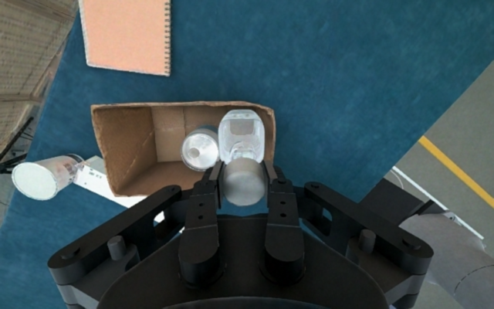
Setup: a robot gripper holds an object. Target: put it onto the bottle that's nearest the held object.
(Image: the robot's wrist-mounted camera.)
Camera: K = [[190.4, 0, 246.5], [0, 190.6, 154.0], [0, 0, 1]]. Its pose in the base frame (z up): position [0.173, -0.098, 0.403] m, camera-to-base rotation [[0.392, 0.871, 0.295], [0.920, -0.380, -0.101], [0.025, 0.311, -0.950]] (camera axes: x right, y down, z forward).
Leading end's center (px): [243, 174]
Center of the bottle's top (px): [243, 158]
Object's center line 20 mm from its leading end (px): [243, 190]
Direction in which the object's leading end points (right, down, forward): [-0.01, -0.46, 0.89]
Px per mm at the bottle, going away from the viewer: 1.0
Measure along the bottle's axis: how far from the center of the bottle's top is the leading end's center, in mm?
Hard to tell from this far: about 18 to 38 mm. A closer look would settle it.
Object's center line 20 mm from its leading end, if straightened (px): [243, 186]
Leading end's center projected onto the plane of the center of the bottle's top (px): [243, 161]
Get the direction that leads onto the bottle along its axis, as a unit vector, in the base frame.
[0.00, 0.00, -1.00]
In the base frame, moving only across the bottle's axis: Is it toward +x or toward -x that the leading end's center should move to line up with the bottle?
-x
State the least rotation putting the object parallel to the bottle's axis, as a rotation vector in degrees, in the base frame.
[-4, -9, 0]
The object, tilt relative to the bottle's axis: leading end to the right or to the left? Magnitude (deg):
Right, 1 deg
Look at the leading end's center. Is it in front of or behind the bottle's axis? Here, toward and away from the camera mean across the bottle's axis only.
Behind
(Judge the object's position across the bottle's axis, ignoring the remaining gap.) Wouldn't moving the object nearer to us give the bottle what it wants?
Yes
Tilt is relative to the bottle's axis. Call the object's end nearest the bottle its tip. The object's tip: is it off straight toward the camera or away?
Toward, by 9°.
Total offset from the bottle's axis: 2.4 mm
